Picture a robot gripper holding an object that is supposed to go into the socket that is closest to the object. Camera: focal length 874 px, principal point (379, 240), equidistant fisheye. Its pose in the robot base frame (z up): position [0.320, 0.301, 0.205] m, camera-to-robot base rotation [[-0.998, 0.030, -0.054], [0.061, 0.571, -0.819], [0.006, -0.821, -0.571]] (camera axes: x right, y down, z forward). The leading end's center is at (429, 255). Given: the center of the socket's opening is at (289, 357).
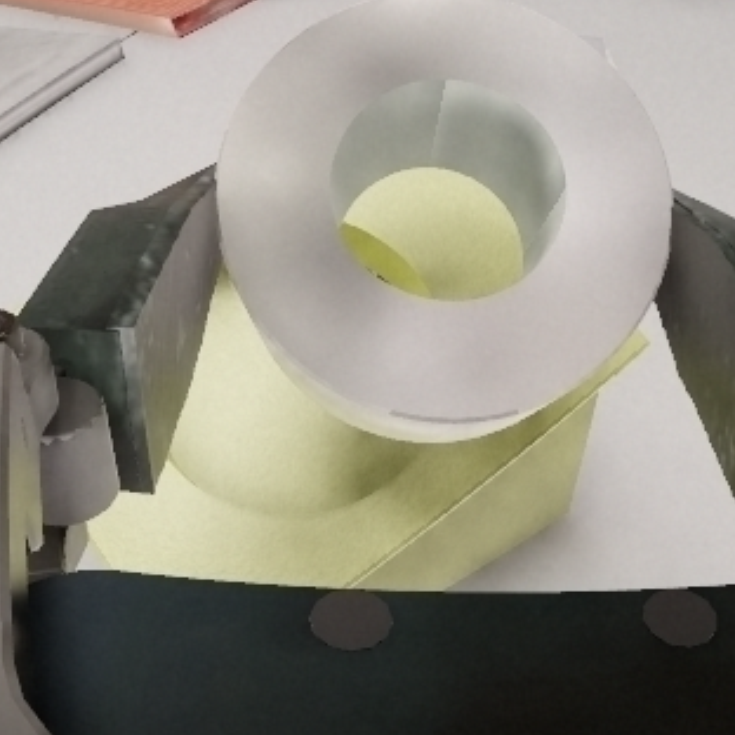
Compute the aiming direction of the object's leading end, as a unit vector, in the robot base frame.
[-0.02, -0.61, -0.79]

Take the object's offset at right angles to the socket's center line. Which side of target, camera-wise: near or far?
Far.

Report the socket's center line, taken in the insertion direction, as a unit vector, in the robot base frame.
[0.00, -0.53, -0.85]

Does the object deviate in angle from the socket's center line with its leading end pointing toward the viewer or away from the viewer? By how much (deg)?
away, 6°

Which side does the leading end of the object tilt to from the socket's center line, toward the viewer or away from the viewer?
away

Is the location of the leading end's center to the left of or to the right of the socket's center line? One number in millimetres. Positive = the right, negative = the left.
+25

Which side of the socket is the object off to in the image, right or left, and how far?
Right, 25 mm

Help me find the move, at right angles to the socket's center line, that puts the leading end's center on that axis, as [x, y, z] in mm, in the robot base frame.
[25.7, 6.2, -3.8]
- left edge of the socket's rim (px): (134, 351)
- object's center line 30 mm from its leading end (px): (447, 191)
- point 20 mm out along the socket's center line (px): (282, 327)
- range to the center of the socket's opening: 17.6 cm
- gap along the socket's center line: 34 mm
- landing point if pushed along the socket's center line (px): (414, 319)
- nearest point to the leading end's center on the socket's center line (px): (276, 300)
